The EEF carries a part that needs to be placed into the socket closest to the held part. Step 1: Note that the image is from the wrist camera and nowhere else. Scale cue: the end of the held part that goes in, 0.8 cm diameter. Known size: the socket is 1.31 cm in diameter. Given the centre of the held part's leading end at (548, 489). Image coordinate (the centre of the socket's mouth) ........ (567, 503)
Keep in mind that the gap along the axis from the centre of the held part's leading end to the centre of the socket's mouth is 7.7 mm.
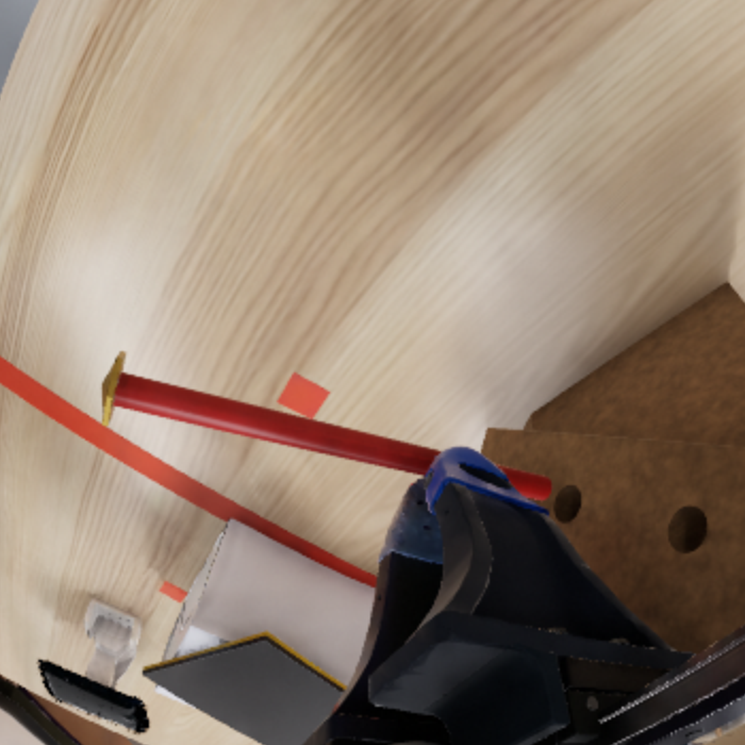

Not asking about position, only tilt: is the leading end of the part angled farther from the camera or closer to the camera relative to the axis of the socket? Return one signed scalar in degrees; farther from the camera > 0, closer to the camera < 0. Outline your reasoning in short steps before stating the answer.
If it were straight, the part would be seen about 51° from end-on
It's seen about 50° from end-on
Its tail end leans 51 - 50 = 1° closer to the camera, so its leading end points farther from the camera
Answer: 1
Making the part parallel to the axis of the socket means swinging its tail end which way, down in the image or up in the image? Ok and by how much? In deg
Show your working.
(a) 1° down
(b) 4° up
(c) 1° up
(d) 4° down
Leading end at (548, 489)
50 mm back along its center line: (413, 458)
If it were straight, that would be at (415, 446)
The difference has a component of 12.6 px down in the image
At about 3.61 px/mm, that's 12.6 / 3.61 = 3.5 mm
Its tail end leans asin(3.5 / 50) = 4° that way, so its leading end points up in the image
Answer: b
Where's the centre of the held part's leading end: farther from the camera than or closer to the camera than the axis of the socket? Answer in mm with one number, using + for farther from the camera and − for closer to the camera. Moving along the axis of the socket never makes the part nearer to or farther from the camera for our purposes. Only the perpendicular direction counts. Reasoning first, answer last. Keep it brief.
Leading end at (548, 489), socket at (567, 503)
Gap along the axis ≈ 7.7 mm
Pushed straight in, it lands at (565, 494)
Its miss has a component of 4.6 px farther from the camera
Scale that way ≈ 1.99 px/mm
Offset = 4.6 / 1.99 = 2.3 mm
Answer: 2.3
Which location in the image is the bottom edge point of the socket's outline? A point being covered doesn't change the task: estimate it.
(561, 522)
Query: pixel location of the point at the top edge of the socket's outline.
(573, 484)
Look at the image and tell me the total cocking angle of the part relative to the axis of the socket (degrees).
4
